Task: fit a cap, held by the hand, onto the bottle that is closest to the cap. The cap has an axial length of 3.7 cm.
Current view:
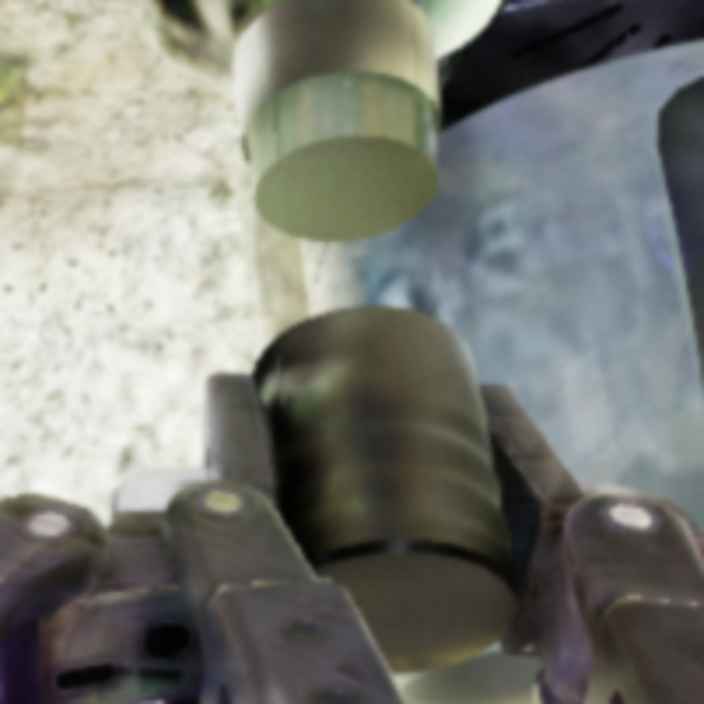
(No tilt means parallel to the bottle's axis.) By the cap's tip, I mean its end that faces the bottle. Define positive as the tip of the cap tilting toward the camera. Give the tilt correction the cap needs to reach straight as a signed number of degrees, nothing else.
15
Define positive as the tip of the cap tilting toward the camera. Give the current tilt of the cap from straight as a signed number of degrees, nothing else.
-15
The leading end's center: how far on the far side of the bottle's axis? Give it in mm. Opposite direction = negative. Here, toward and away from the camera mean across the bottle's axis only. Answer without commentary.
+0.7
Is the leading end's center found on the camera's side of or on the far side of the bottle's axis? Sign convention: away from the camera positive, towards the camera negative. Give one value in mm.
+0.7
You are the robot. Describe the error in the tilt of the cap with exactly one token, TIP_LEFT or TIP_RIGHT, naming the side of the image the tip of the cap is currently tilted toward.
TIP_LEFT
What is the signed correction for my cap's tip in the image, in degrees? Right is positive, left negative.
2°
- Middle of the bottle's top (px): (344, 192)
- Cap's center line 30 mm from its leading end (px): (383, 565)
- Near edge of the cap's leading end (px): (352, 306)
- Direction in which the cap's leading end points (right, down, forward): [0.05, -0.75, 0.66]
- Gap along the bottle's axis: 31.8 mm
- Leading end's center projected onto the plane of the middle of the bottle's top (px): (343, 195)
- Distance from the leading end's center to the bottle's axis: 0.7 mm
